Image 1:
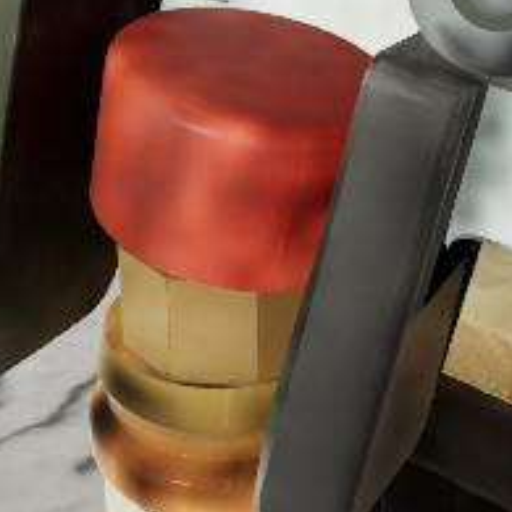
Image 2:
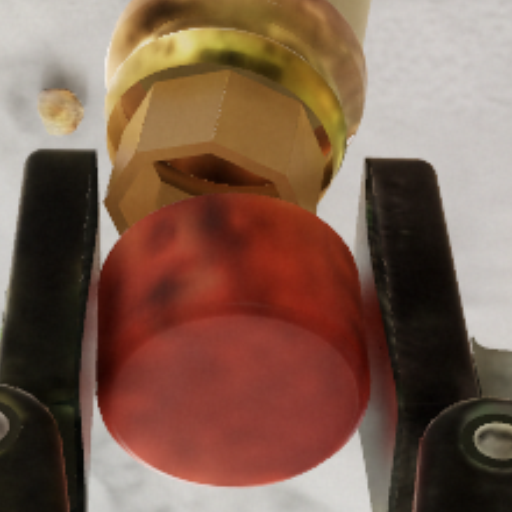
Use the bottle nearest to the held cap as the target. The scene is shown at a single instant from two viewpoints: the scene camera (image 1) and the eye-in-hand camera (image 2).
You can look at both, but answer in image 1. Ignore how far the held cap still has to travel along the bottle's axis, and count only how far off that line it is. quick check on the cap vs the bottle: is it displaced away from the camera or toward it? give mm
toward the camera, 5.0 mm

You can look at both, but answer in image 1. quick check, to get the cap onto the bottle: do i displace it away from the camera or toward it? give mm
away from the camera, 5.0 mm

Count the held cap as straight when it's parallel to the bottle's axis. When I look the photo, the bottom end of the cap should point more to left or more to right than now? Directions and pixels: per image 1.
right

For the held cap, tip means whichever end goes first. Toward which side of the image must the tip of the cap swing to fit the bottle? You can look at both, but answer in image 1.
Right

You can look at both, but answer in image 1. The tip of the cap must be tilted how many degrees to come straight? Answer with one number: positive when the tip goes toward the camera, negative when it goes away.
+4°

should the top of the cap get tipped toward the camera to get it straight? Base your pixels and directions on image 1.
no

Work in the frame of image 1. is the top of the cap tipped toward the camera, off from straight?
yes
